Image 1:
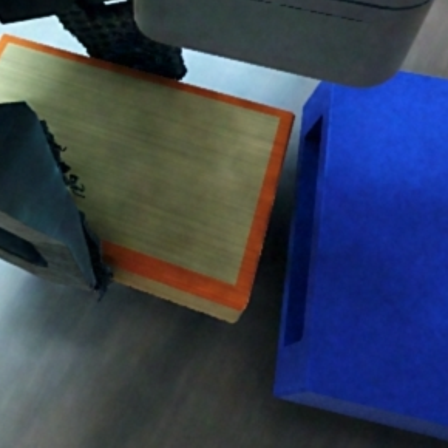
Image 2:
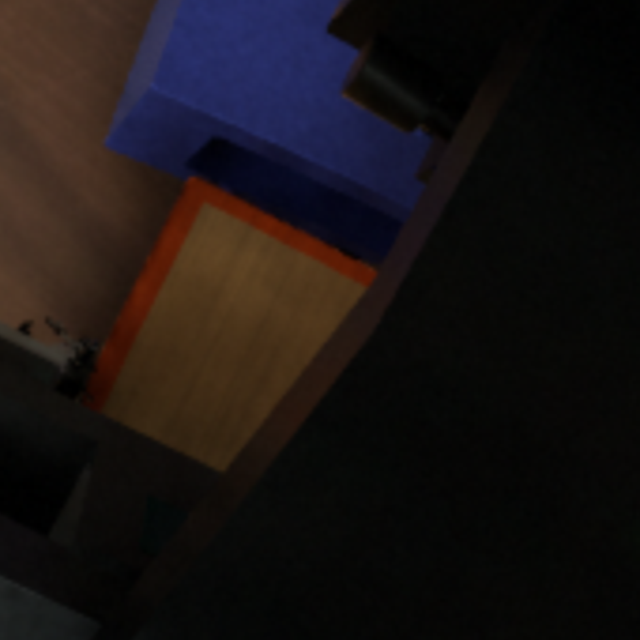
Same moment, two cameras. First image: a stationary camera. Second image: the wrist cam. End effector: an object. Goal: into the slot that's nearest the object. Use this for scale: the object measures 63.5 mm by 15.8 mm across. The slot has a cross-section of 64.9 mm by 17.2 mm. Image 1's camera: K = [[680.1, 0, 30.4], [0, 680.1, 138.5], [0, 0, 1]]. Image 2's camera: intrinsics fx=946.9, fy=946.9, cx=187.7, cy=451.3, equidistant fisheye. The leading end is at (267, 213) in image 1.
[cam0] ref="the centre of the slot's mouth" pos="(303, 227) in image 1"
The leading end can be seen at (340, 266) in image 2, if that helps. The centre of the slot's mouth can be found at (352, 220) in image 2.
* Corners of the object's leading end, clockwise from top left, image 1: (297, 111), (247, 305), (235, 326), (283, 140)
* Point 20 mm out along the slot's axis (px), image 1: (231, 212)
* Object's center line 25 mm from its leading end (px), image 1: (180, 186)
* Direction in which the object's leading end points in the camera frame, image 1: [0.92, 0.29, -0.26]
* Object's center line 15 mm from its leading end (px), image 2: (308, 338)
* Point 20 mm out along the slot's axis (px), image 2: (327, 317)
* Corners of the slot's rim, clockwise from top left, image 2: (181, 165), (215, 134), (512, 277), (461, 292)
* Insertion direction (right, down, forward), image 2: [0.28, -0.95, 0.13]
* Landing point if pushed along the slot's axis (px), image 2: (353, 215)
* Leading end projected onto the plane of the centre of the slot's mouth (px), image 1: (306, 221)

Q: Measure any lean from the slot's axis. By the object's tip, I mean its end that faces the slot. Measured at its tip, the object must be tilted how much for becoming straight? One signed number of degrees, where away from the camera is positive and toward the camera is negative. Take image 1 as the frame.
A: +7°

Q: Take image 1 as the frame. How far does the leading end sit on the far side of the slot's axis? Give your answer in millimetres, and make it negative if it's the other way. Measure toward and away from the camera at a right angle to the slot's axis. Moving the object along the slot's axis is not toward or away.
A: -2

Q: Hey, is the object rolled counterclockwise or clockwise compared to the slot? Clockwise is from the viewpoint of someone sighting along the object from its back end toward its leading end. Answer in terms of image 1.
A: Counterclockwise

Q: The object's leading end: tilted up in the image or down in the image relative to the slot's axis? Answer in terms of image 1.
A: Down

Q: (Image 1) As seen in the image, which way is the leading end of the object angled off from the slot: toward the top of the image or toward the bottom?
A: bottom
